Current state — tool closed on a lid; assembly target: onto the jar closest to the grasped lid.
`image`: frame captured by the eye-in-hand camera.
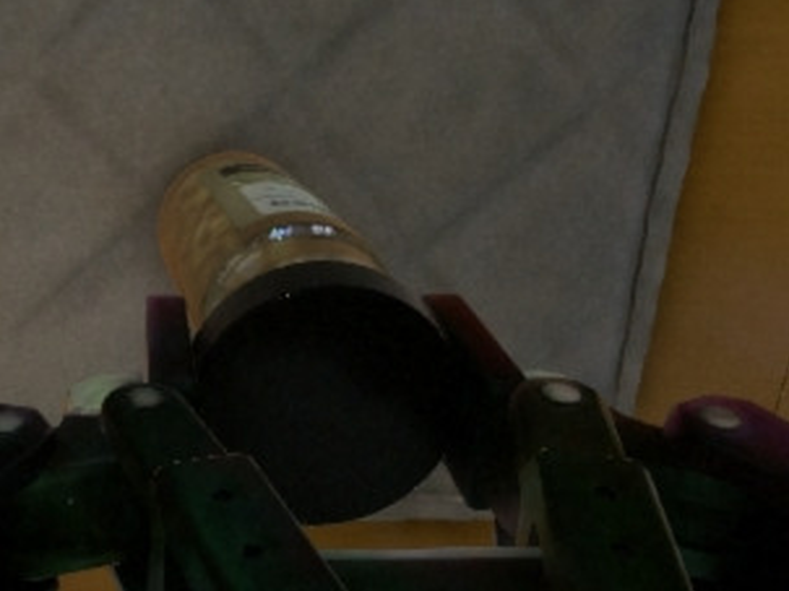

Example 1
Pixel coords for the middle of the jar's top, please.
(317, 345)

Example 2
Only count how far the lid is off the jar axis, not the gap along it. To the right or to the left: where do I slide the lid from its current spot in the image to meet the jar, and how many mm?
To the right, 6 mm

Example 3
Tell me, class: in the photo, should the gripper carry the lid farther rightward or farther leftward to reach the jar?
It should carry it farther rightward.

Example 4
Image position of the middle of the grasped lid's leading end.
(314, 381)

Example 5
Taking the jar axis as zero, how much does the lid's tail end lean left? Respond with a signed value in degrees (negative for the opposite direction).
6.2

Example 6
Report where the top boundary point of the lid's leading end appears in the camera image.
(322, 258)

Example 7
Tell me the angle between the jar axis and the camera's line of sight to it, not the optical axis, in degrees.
28.1

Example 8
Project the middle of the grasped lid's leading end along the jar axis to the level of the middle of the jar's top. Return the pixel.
(287, 341)

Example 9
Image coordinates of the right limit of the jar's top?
(411, 340)

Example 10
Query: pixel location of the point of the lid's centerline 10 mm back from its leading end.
(324, 411)

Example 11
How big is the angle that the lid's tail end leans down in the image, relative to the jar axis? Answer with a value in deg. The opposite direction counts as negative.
3.3

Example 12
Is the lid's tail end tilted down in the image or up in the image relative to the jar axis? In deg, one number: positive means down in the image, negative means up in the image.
3.3

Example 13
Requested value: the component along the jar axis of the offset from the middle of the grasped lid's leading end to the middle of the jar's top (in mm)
17

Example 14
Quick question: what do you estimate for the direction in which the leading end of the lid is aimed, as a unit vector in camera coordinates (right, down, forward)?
[-0.02, -0.39, 0.92]

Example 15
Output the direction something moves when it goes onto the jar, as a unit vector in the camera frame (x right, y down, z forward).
[-0.13, -0.34, 0.93]
